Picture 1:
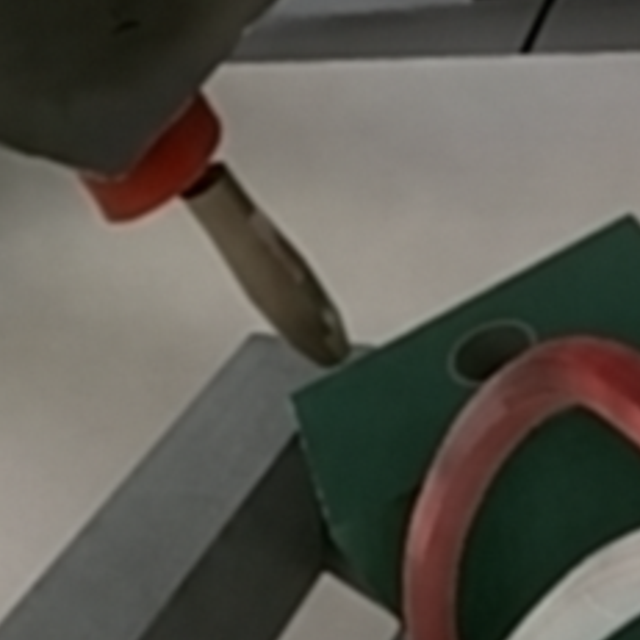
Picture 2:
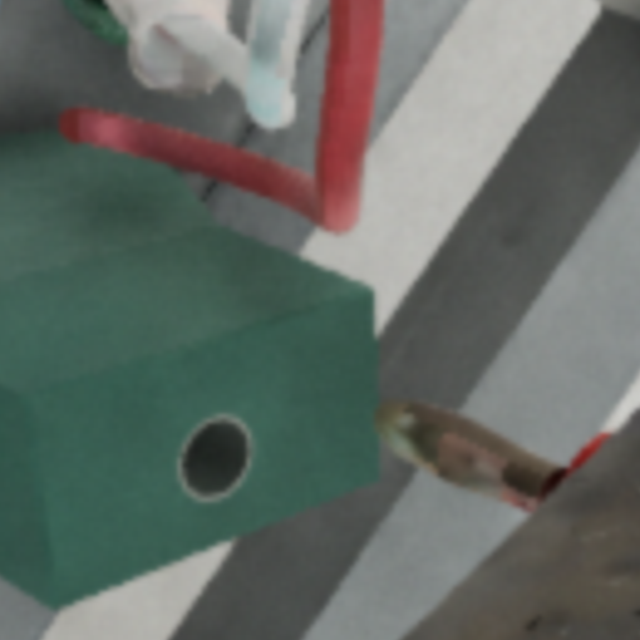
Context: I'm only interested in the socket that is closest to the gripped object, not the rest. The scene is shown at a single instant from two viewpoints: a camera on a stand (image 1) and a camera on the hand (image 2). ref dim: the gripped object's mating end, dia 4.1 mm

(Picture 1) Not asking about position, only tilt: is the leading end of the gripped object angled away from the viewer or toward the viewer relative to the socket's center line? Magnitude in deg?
0 deg
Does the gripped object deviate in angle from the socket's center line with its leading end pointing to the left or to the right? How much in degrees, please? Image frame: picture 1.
1 deg left
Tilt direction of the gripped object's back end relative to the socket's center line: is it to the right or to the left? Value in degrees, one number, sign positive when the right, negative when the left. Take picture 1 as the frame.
1
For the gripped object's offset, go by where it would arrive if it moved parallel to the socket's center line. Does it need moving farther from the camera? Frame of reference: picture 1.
Yes.
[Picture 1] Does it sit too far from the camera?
No.
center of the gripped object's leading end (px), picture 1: [333, 355]
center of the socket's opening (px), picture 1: [491, 352]
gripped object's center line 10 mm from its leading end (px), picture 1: [247, 235]
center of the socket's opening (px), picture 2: [216, 458]
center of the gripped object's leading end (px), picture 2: [387, 417]
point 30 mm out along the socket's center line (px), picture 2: [564, 638]
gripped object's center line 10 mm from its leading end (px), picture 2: [499, 469]
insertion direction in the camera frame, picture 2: [-0.76, -0.36, 0.53]
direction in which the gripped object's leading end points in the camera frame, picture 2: [-0.76, -0.37, 0.54]
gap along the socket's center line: 7.3 mm
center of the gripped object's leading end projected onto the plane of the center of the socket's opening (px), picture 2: [311, 382]
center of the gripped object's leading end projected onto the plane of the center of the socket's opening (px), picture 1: [393, 437]
